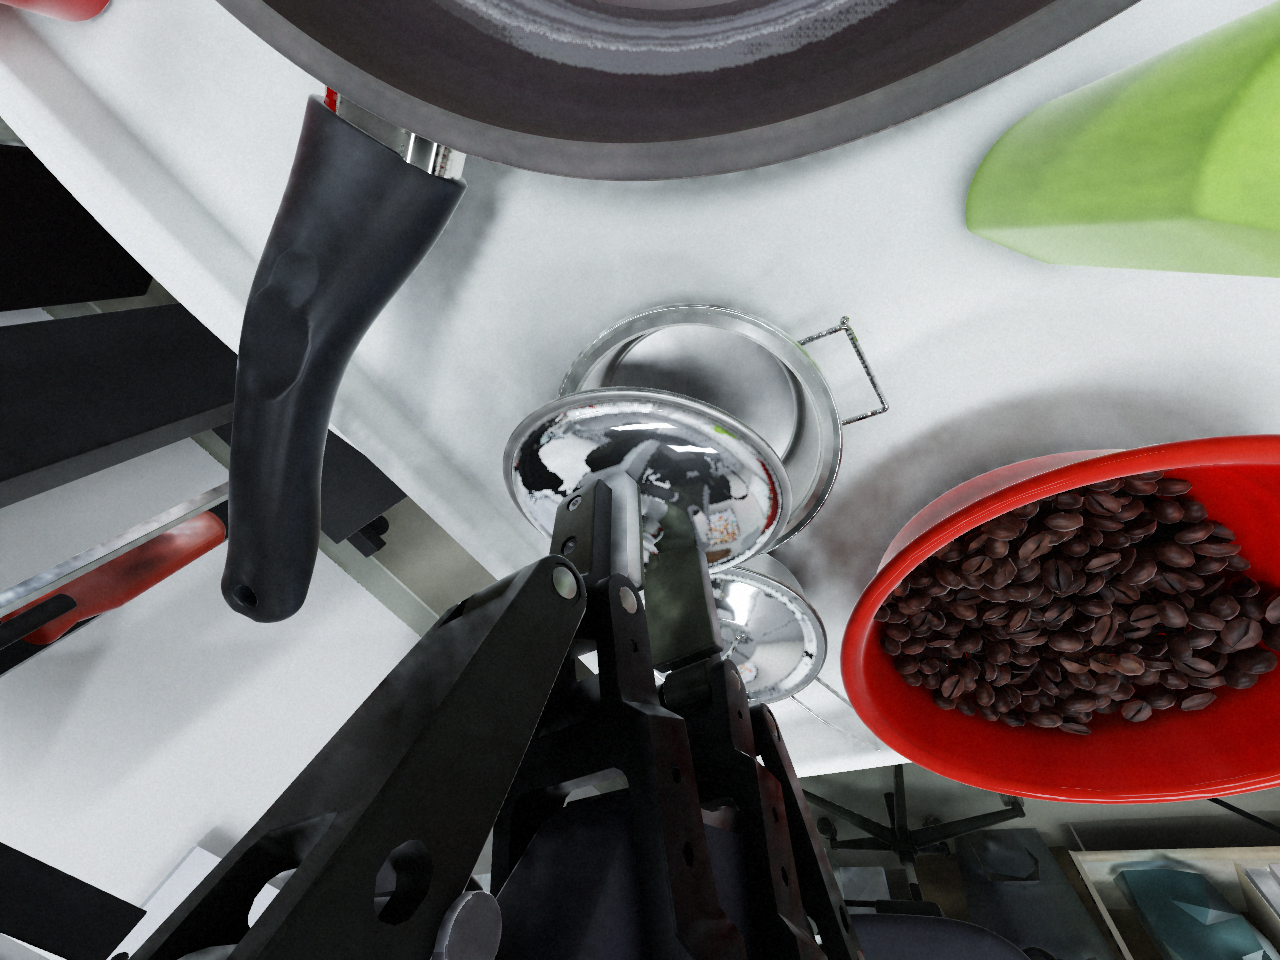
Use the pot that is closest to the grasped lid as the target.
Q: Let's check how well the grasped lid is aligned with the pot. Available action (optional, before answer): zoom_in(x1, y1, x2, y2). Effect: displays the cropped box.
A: zoom_in(400, 190, 950, 740)
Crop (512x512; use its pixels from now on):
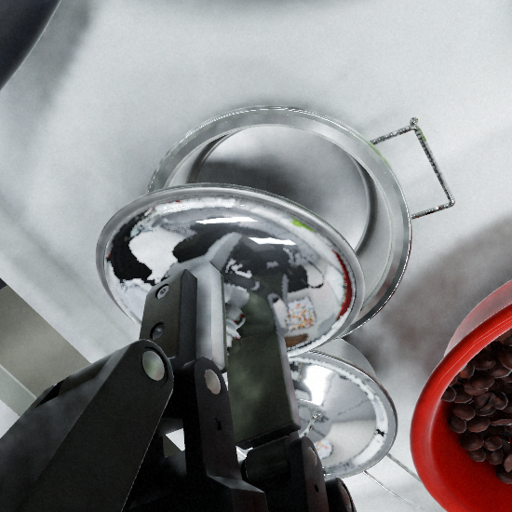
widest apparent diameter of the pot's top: 272 px
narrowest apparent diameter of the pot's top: 242 px
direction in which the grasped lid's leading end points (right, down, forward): [0.15, -0.75, 0.64]
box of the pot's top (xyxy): [141, 104, 413, 350]
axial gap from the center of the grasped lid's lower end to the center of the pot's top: 16.9 mm
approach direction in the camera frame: [0.20, -0.50, 0.84]
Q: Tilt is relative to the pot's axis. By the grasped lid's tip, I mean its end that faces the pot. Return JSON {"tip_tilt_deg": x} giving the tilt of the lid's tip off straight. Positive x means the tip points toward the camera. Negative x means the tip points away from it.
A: {"tip_tilt_deg": 17}
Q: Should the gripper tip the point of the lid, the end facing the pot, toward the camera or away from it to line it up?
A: Away from it
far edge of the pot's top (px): [235, 343]
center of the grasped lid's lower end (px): [226, 289]
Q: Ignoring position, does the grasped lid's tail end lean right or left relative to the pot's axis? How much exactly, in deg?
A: 7° right
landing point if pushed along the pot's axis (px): [234, 266]
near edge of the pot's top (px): [313, 109]
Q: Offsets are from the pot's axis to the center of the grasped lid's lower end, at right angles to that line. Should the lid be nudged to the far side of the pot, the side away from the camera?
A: No
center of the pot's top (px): [267, 248]
